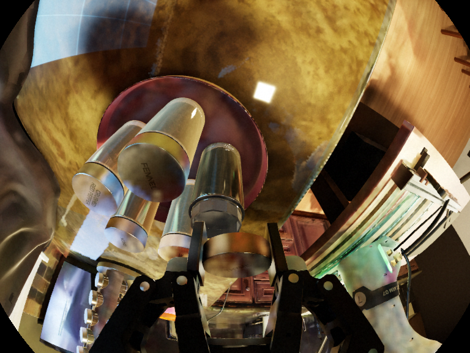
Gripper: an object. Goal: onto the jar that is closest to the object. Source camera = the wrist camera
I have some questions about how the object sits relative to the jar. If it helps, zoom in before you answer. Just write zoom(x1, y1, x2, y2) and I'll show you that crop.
zoom(190, 160, 350, 320)
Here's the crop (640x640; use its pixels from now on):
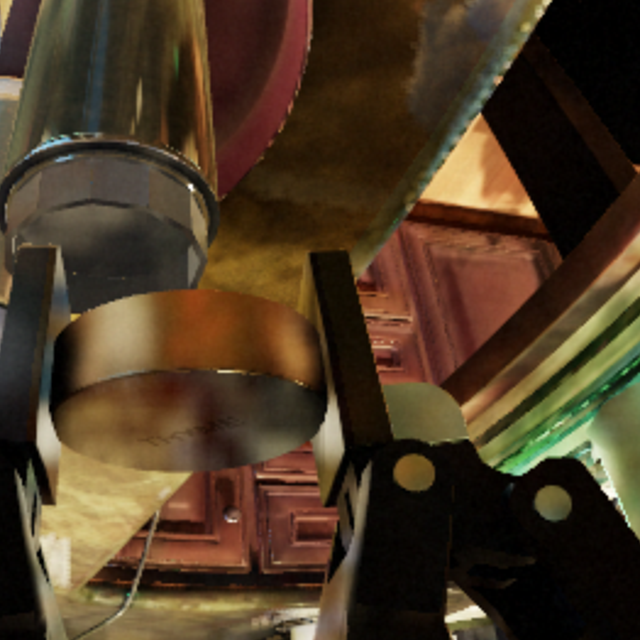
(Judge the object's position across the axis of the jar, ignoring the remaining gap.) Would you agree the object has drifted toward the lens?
Yes
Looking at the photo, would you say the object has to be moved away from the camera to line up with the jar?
Yes
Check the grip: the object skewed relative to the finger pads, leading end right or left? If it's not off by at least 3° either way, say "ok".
ok
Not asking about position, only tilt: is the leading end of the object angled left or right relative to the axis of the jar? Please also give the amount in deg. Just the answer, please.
Left, 1°
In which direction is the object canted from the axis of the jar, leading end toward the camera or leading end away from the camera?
Toward
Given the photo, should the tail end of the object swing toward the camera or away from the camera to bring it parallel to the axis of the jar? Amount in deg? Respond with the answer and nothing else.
Toward, 2°
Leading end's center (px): (187, 358)
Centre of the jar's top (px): (103, 265)
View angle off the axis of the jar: 54°
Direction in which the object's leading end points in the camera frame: [-0.03, -0.65, 0.76]
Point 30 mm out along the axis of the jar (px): (94, 415)
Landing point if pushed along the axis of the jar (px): (184, 257)
